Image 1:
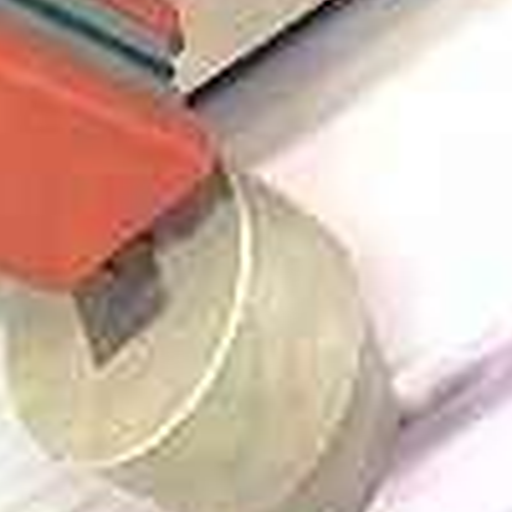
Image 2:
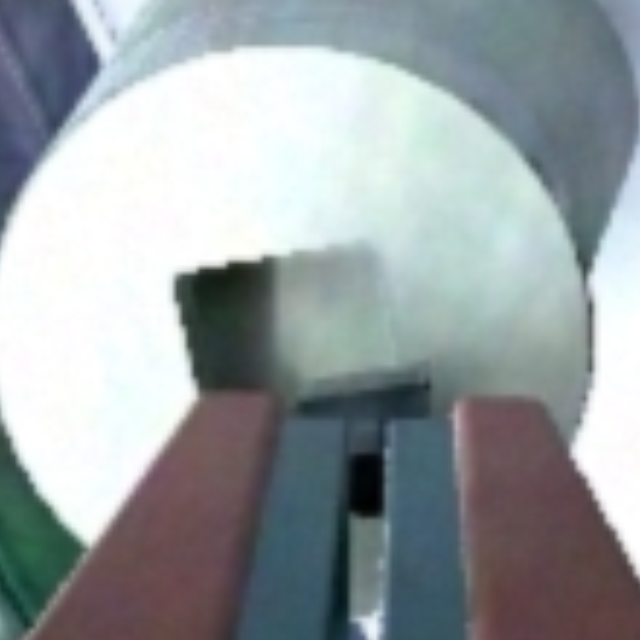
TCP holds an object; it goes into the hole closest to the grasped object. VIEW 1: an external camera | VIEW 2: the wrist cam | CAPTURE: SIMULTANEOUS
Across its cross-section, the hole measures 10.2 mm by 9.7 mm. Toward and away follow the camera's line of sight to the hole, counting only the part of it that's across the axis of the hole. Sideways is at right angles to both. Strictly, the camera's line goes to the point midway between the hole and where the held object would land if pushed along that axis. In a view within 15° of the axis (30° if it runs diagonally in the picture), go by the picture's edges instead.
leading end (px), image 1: (128, 230)
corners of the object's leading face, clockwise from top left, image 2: (298, 380), (428, 359), (445, 460), (317, 480)
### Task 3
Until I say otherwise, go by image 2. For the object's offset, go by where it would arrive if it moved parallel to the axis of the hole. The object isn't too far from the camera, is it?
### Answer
Yes, it is.
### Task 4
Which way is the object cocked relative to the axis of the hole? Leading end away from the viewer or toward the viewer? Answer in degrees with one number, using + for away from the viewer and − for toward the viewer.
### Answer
+2
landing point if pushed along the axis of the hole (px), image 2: (372, 413)
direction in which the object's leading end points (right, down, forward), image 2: [-0.01, -0.36, 0.93]
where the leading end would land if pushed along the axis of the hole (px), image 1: (137, 235)
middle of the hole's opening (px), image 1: (118, 293)
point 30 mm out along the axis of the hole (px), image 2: (252, 575)
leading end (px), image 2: (372, 420)
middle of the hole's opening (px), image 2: (291, 350)
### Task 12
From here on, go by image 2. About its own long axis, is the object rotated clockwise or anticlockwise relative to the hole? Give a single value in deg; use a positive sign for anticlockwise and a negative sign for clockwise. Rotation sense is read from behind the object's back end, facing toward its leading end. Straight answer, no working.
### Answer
-1
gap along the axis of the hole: 1.1 mm
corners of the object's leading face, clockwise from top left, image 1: (137, 183), (157, 238), (118, 277), (100, 223)
